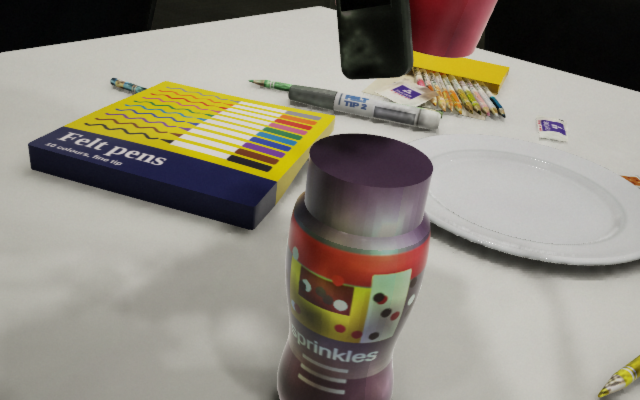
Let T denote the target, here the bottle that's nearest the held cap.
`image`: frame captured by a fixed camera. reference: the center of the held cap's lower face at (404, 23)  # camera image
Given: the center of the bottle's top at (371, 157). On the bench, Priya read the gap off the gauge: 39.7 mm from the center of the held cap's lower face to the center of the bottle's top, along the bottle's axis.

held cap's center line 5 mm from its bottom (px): (409, 9)
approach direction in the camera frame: [-0.11, 0.88, 0.47]
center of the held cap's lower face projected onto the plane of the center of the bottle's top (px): (386, 131)
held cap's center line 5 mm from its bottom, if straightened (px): (407, 8)

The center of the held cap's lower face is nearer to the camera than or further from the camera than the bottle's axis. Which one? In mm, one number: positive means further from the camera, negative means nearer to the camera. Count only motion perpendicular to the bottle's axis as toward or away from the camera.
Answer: 26.6

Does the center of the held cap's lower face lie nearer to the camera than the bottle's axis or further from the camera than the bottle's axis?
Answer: further

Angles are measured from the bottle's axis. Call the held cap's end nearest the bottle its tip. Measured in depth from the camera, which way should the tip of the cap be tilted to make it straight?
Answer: Toward the camera

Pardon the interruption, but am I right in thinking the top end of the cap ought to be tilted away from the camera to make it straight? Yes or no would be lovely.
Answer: Yes

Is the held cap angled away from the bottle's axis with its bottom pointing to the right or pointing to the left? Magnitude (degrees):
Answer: 11° left

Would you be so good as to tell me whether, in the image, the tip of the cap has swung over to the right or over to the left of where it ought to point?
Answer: It has swung 11° over to the left.

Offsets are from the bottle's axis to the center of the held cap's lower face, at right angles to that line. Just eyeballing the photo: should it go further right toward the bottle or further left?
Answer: It should go further left.

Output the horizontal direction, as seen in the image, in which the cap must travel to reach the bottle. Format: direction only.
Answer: left
